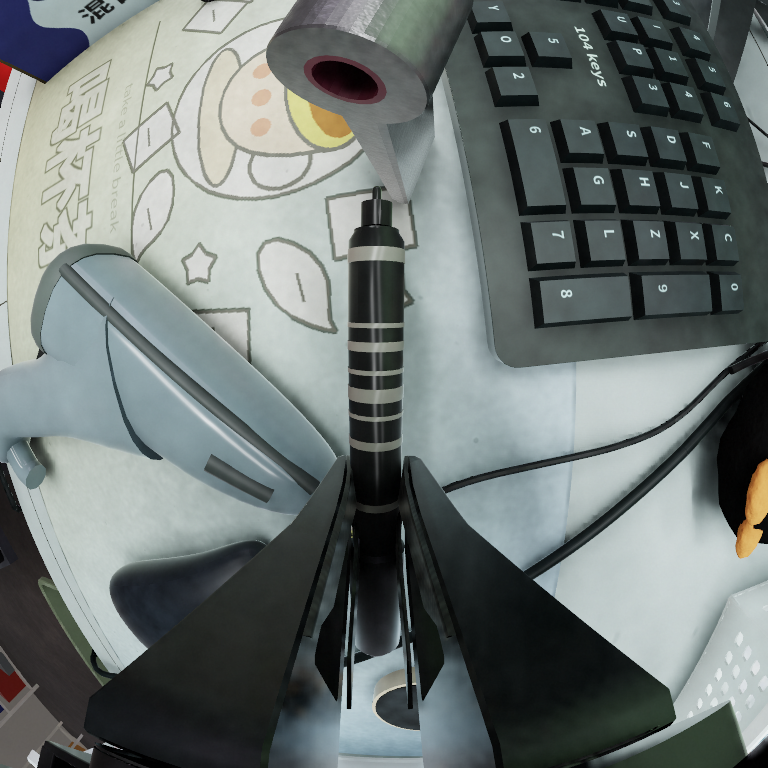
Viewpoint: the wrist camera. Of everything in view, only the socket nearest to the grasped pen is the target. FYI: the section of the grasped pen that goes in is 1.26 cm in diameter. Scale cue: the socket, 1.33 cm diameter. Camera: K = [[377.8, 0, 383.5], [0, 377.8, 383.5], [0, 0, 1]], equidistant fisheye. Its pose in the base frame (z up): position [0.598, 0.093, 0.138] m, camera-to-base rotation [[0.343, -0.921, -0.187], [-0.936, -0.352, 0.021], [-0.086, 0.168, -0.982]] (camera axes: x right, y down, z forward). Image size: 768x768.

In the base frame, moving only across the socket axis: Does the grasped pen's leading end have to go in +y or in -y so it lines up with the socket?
+y
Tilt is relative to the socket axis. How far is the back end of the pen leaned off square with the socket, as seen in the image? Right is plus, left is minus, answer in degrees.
19°
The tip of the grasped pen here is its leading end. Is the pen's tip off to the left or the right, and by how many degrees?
The left, 19°
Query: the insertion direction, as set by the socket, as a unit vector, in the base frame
[1.00, 0.00, 0.00]
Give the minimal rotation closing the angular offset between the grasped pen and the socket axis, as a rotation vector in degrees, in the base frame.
[0, 2, -20]
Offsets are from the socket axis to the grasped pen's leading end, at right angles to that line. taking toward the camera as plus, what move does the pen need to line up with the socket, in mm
+16.7 mm
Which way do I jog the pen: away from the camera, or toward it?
toward
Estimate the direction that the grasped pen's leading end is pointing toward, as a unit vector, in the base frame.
[0.94, 0.33, 0.04]
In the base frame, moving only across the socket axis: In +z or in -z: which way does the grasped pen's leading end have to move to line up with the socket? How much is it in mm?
+z, 20.5 mm
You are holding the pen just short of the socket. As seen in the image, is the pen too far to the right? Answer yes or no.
Yes
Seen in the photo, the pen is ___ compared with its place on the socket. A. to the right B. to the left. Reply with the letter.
A
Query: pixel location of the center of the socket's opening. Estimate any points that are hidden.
[344, 81]
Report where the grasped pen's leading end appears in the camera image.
[376, 186]
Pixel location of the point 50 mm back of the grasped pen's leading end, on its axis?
[375, 404]
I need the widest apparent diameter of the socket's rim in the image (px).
70 px
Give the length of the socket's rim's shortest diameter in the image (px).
33 px
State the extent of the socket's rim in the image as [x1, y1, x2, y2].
[311, 60, 378, 100]
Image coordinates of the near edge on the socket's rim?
[349, 63]
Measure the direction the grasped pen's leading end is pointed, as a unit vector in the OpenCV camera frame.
[0.01, -0.98, -0.21]
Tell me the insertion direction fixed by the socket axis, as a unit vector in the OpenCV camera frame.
[0.34, -0.92, -0.19]
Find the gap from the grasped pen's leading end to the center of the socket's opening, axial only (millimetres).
13.1 mm
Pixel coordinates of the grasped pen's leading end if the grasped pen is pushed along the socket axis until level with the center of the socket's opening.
[396, 138]
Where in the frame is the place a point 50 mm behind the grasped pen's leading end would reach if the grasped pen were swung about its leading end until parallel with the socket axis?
[302, 392]
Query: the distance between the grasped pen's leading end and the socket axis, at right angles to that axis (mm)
22.4 mm
